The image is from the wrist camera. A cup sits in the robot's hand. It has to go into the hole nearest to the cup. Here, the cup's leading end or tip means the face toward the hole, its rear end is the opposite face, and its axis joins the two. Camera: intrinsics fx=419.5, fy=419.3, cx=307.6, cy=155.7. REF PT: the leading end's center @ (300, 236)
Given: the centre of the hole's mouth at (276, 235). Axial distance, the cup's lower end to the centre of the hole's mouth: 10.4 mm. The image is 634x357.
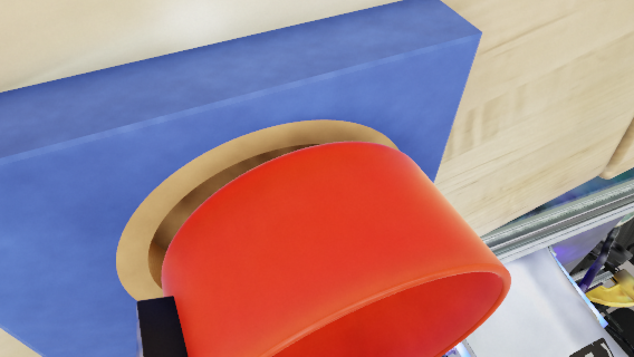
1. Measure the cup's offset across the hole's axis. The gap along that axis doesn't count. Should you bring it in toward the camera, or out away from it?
Out away from it
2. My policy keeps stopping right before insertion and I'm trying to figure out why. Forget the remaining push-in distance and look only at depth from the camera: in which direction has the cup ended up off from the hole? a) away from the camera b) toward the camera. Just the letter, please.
b
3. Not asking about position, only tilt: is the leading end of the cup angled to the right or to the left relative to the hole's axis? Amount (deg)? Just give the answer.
0°
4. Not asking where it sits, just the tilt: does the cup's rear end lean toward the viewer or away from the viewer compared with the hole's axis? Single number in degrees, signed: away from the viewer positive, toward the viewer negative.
+1
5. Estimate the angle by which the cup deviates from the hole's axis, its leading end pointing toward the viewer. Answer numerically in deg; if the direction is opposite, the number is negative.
+1
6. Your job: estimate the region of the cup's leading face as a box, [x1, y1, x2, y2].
[163, 136, 415, 309]
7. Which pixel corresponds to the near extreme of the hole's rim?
(241, 161)
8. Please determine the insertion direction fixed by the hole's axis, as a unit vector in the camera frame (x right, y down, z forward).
[-0.38, -0.67, 0.63]
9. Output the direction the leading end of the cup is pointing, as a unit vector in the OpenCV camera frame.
[-0.38, -0.68, 0.63]
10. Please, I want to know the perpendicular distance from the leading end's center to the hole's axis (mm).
13.0 mm
